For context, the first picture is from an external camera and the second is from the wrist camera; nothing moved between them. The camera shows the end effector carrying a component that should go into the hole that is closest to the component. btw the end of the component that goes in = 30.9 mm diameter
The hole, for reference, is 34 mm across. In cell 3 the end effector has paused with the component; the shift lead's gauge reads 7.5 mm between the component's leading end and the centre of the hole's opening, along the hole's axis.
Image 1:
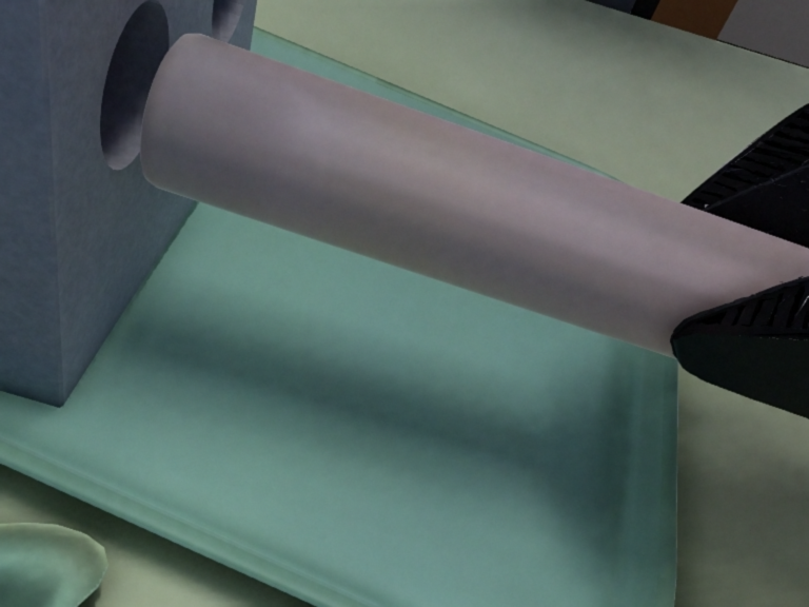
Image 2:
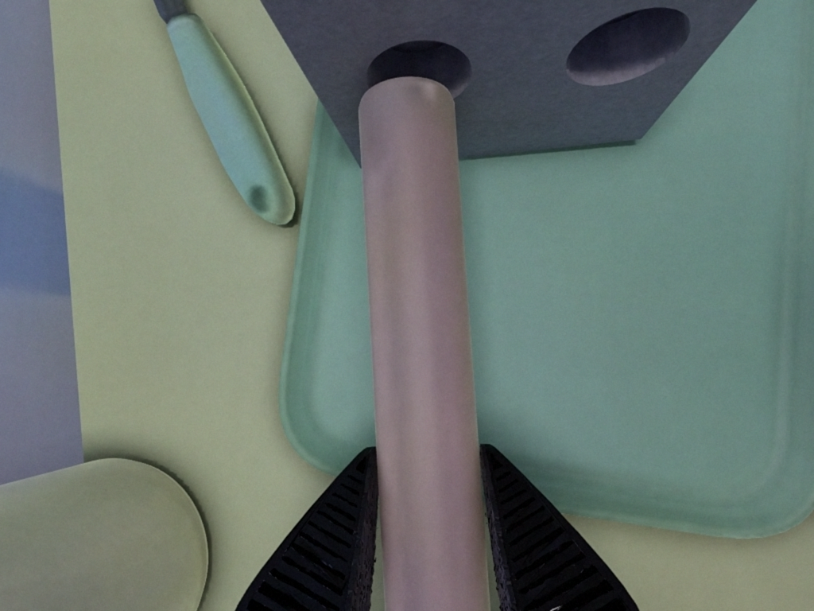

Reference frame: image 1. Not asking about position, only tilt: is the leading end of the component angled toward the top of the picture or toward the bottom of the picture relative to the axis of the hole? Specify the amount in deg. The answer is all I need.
up, 1°

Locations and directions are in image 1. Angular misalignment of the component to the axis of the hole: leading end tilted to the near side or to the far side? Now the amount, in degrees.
near side, 1°

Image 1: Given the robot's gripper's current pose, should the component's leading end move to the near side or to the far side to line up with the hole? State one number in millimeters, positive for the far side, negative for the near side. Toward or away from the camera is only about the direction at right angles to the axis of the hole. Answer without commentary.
4.0

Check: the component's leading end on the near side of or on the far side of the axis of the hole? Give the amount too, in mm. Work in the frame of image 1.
near side, 4.0 mm
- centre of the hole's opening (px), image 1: (137, 87)
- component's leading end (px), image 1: (165, 107)
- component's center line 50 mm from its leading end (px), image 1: (408, 190)
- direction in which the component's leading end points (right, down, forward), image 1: [-0.95, -0.31, -0.09]
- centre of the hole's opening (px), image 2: (419, 78)
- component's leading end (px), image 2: (406, 102)
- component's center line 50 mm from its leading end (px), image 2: (415, 258)
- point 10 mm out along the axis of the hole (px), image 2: (420, 108)
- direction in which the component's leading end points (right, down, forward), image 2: [-0.06, -1.00, 0.08]
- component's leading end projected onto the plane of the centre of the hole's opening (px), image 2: (405, 79)
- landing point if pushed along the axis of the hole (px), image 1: (127, 95)

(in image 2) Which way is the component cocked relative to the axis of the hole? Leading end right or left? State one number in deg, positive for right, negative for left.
-1
